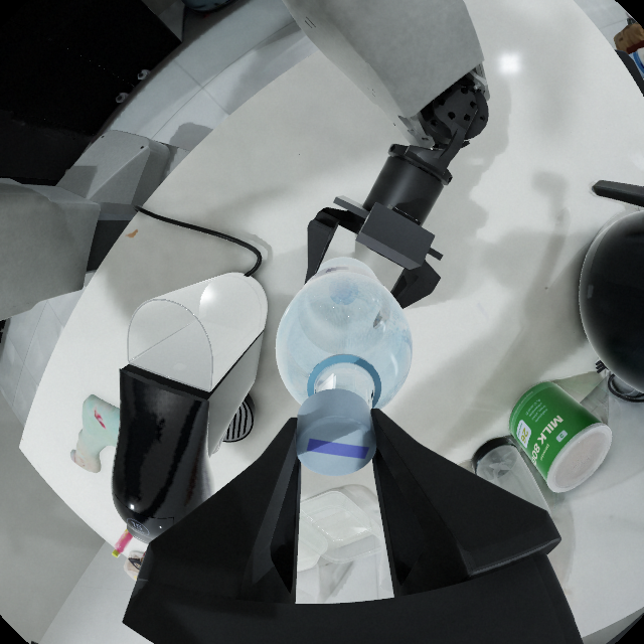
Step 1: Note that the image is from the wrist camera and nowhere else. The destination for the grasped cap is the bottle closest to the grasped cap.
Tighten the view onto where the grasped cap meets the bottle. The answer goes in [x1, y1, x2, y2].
[290, 330, 430, 470]
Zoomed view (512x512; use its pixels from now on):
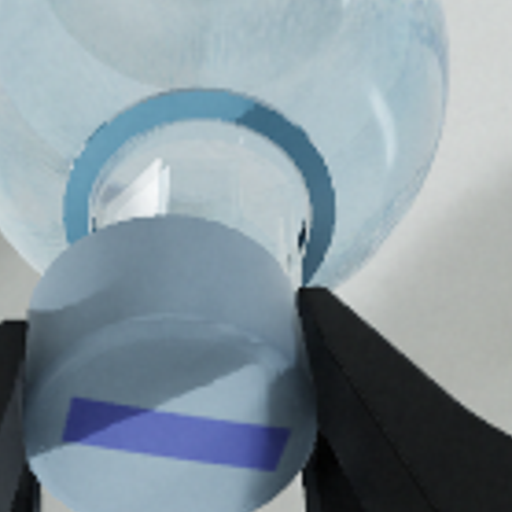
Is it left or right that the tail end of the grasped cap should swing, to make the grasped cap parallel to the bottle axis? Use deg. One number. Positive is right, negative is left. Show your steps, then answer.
Leading end at (163,331)
10 mm back along its center line: (167,390)
If it were straight, that would be at (159,388)
The difference has a component of 7.8 px right
At about 10.38 px/mm, that's 7.8 / 10.38 = 0.8 mm
Its tail end leans asin(0.8 / 10) = 5° that way, so its leading end points left
So: -5
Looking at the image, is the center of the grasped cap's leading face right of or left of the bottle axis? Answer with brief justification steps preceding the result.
Leading end at (163,331), bottle at (199,302)
Gap along the axis ≈ 2.1 mm
Pushed straight on, it lands at (163,320)
Its miss has a component of 35.0 px left
Scale that way ≈ 9.5 px/mm
Offset = 35.0 / 9.5 = 3.7 mm
So: left
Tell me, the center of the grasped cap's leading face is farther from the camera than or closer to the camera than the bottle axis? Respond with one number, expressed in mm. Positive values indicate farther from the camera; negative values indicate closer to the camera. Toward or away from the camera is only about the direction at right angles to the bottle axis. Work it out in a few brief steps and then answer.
Leading end at (163,331), bottle at (199,302)
Gap along the axis ≈ 2.1 mm
Pushed straight on, it lands at (163,320)
Its miss has a component of 18.7 px farther from the camera
Scale that way ≈ 7.83 px/mm
Offset = 18.7 / 7.83 = 2.4 mm
So: 2.4
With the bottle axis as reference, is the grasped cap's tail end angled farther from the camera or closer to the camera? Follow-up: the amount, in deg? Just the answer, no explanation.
farther, 2°
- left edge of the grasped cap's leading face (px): (25,331)
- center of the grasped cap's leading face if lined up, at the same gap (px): (199,313)
